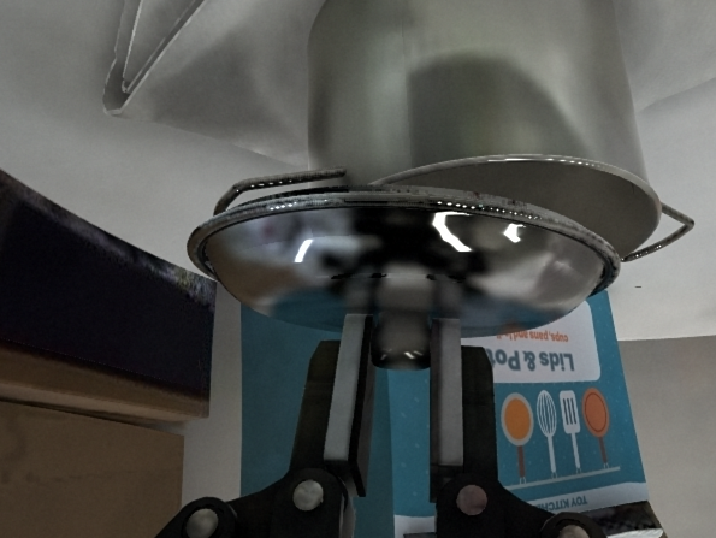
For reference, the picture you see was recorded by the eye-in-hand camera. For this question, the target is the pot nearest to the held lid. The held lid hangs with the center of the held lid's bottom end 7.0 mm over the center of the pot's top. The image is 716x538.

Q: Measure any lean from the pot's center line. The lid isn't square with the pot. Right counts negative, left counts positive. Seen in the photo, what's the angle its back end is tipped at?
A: 6°

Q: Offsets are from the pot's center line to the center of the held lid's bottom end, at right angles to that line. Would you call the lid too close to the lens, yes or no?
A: Yes

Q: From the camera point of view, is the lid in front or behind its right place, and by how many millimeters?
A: In front, 14.3 mm

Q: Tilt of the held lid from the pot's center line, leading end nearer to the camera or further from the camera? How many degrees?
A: nearer, 4°

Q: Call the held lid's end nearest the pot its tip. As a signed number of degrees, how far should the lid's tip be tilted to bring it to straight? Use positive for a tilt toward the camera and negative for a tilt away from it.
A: -4°

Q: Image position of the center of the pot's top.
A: (479, 250)

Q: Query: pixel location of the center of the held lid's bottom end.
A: (406, 262)

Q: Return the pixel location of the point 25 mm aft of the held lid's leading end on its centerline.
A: (401, 365)

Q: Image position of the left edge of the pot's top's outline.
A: (306, 265)

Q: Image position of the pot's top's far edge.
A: (475, 301)

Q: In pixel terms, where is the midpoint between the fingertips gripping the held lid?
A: (404, 337)

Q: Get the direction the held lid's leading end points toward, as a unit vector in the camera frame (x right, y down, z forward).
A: [0.03, -0.97, 0.23]

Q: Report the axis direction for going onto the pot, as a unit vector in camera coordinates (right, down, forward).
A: [-0.07, -0.95, 0.31]

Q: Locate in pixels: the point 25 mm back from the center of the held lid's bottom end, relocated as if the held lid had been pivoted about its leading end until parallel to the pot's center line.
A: (412, 364)

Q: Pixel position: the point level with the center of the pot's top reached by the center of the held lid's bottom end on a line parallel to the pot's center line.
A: (404, 235)
